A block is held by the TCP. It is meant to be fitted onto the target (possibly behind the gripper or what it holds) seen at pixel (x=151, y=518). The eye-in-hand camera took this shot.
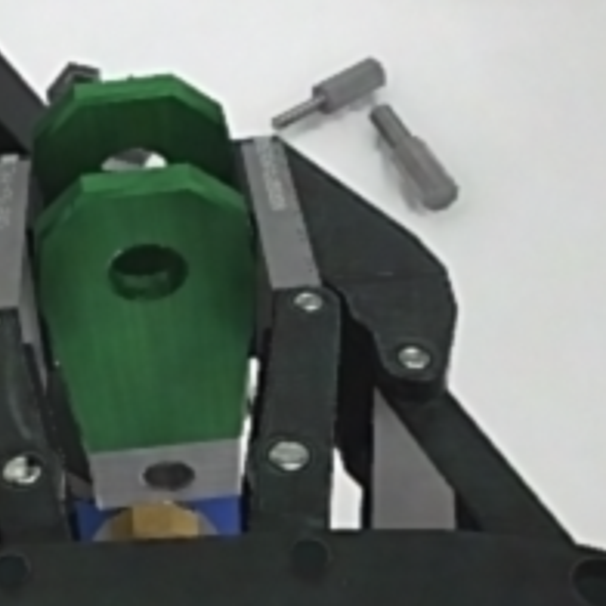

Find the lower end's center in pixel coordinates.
[164, 458]
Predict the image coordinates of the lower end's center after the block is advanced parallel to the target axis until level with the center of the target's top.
[173, 531]
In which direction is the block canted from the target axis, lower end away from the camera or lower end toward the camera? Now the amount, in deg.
Away, 1°
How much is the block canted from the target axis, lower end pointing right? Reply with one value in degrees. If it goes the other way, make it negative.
0
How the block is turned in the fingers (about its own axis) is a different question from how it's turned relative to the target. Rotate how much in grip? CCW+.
-2°
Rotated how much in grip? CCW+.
+2°
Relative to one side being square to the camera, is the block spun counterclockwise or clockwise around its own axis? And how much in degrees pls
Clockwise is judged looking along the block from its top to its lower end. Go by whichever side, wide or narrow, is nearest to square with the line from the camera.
Counterclockwise, 1°
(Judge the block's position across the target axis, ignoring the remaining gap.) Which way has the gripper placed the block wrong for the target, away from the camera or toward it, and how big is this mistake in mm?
Toward the camera, 3.5 mm.
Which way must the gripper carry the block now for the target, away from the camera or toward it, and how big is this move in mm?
Away from the camera, 3.5 mm.
